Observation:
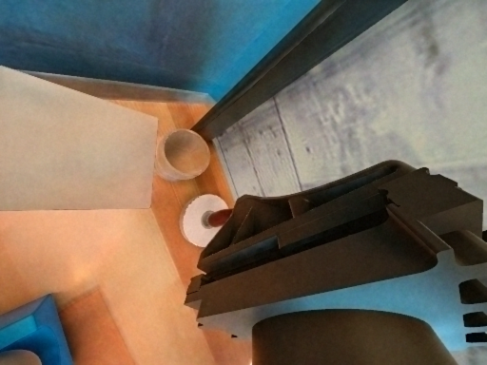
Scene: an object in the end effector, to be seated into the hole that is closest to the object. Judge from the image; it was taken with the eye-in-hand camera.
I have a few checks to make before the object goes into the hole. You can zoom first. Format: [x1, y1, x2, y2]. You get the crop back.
[160, 180, 260, 280]
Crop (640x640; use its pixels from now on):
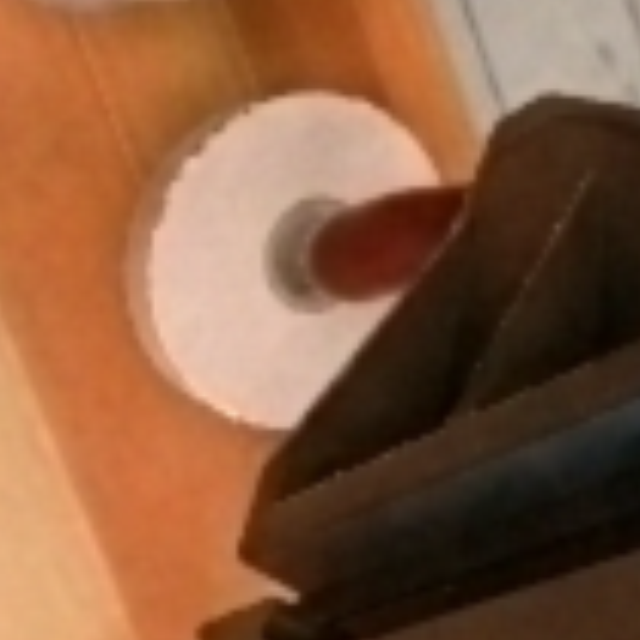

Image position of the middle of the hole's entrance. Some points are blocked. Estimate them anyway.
[318, 254]

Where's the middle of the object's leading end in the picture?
[336, 260]

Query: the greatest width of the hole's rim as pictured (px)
98 px

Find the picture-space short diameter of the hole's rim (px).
84 px

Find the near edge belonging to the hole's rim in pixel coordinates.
[274, 248]

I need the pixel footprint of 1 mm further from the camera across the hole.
4.4

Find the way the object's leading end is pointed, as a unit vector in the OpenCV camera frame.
[-0.73, 0.34, 0.60]

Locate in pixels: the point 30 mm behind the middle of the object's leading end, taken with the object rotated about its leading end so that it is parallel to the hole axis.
[421, 272]

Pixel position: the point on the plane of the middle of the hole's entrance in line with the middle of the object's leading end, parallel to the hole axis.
[308, 257]

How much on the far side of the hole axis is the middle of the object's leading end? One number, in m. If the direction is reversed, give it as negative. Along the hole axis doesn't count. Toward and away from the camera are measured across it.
-0.0020

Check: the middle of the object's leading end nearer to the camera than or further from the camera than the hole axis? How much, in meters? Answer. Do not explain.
Nearer, 0.0020 m

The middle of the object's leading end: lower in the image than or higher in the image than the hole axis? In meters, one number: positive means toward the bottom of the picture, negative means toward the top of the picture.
+0.0008

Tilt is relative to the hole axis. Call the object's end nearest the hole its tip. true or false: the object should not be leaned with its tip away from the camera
false

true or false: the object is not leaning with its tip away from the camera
true
